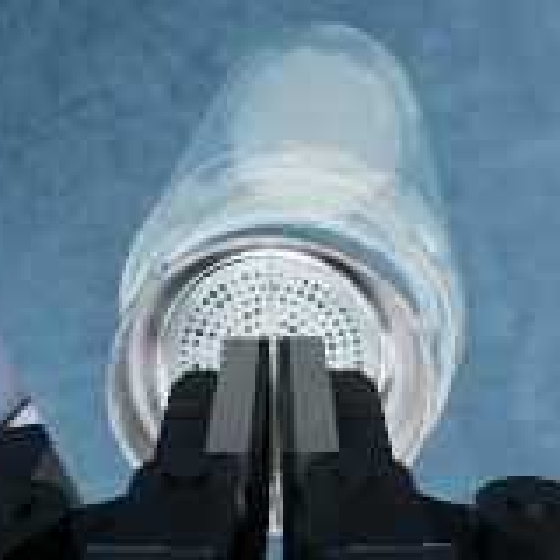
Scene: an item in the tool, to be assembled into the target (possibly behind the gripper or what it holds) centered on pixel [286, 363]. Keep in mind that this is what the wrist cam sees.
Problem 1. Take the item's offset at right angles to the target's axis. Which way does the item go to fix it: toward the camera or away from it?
Away from the camera, 5.5 mm.
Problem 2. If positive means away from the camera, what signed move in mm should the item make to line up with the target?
+5.5 mm
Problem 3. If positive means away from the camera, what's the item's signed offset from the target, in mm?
-5.5 mm
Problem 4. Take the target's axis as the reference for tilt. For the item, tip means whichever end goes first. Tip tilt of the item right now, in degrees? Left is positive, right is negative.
+3°
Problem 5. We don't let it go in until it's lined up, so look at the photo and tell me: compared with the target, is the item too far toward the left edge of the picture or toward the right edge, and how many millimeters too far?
Toward the left edge, 2.7 mm
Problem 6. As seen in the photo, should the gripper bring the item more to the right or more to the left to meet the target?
It should bring it more to the right.
